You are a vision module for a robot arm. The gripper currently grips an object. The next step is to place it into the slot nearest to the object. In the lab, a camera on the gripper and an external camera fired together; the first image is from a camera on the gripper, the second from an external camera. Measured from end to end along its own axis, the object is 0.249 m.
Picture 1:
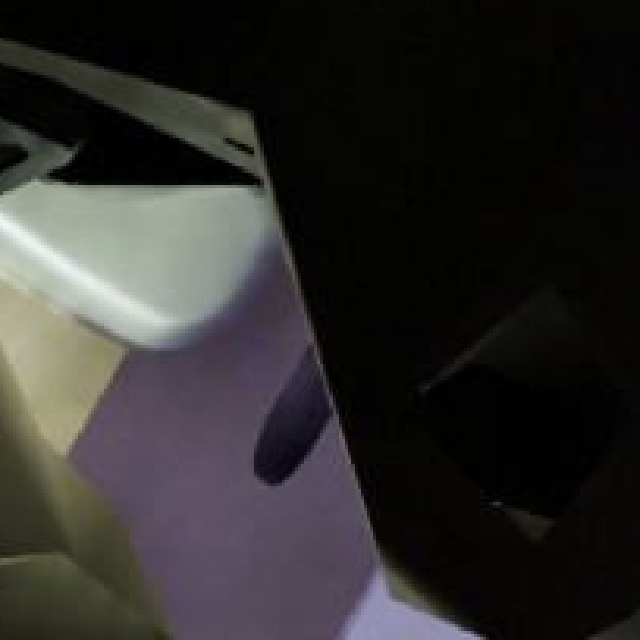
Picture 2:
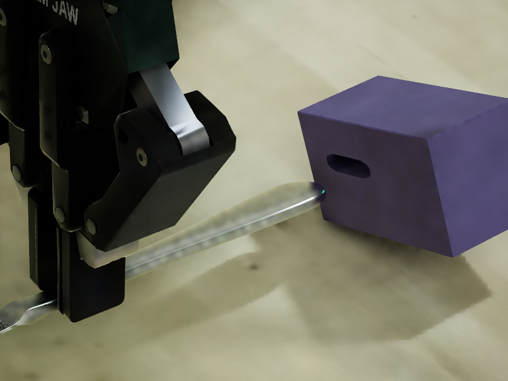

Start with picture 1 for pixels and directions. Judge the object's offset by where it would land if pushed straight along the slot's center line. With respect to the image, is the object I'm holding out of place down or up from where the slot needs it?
up

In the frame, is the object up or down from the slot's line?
It's up from the line in the frame.

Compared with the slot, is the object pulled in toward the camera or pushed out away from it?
Pushed out

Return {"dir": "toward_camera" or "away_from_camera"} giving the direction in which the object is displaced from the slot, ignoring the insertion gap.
{"dir": "away_from_camera"}

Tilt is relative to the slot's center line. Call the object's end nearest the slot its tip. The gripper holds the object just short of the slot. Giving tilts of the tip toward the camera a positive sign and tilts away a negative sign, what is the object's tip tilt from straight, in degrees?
-2°

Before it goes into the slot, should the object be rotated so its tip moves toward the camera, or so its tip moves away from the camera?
It should be rotated so its tip moves toward the camera.

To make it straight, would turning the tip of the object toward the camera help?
Yes
